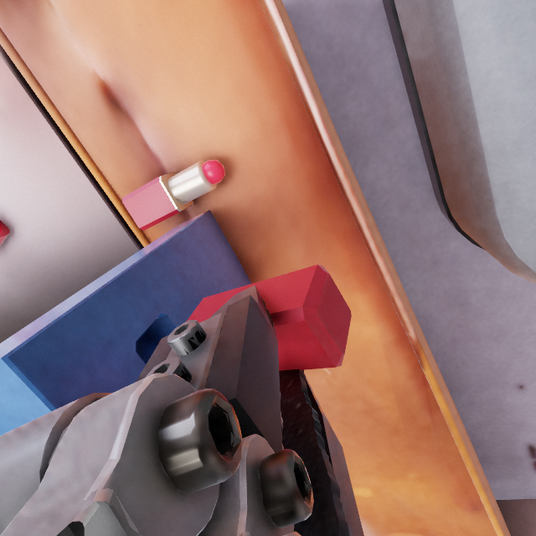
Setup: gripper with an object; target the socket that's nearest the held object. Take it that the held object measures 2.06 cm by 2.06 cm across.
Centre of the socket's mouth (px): (166, 349)
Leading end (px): (210, 336)
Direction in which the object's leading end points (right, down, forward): [-0.79, 0.25, 0.56]
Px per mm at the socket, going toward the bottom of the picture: 2.8
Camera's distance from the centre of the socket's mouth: 12.1 cm
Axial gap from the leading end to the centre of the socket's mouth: 20.2 mm
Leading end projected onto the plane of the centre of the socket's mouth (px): (164, 350)
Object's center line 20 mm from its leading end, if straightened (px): (261, 319)
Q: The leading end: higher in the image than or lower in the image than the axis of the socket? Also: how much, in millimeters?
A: 0.3 mm lower
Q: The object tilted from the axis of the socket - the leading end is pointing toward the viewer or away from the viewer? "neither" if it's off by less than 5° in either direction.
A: Away
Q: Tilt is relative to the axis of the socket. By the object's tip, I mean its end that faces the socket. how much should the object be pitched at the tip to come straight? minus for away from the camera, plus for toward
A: +12°
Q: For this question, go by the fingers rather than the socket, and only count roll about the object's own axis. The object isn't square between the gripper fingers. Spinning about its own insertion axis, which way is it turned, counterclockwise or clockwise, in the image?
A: counterclockwise
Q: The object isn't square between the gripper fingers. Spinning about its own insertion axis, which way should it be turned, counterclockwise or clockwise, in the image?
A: clockwise
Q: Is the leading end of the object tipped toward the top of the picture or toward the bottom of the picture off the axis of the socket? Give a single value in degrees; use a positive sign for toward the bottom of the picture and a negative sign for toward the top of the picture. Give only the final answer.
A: -5
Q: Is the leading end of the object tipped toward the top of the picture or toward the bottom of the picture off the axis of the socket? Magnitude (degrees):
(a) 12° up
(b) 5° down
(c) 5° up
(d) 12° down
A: c
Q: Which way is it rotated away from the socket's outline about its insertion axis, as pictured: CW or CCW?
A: CCW
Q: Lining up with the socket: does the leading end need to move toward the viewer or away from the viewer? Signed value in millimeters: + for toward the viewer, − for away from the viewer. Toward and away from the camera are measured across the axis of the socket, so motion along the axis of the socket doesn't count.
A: -0.7
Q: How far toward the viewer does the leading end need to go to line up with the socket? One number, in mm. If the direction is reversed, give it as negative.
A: -0.7
